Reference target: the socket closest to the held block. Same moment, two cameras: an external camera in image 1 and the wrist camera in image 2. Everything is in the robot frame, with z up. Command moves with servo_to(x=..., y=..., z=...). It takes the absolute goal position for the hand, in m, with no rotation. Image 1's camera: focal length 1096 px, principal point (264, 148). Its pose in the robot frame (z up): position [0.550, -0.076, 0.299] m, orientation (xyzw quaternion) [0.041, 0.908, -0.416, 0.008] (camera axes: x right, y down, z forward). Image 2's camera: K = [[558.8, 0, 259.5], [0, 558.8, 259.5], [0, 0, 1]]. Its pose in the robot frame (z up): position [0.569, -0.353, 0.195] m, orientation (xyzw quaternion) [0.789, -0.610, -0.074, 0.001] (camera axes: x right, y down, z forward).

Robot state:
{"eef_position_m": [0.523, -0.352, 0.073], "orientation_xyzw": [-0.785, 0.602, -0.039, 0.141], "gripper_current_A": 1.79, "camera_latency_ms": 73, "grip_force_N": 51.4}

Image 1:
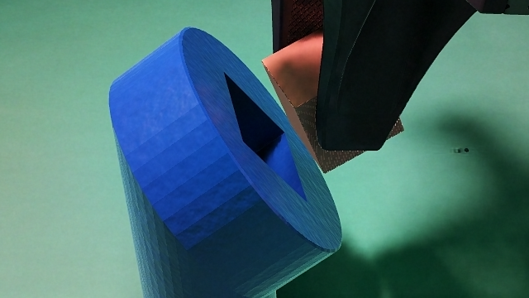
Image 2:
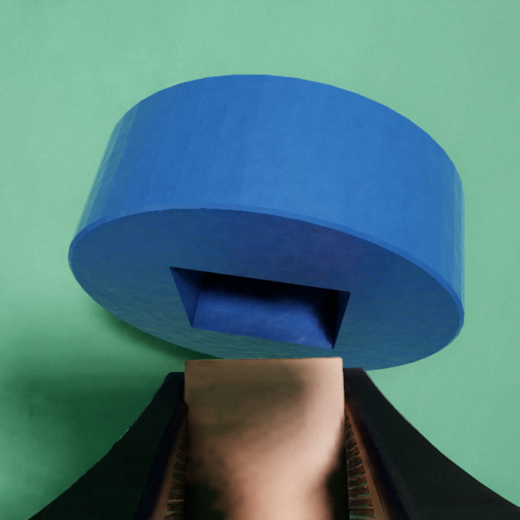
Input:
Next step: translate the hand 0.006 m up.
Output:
servo_to(x=0.523, y=-0.352, z=0.079)
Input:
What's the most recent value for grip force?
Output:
51.4 N
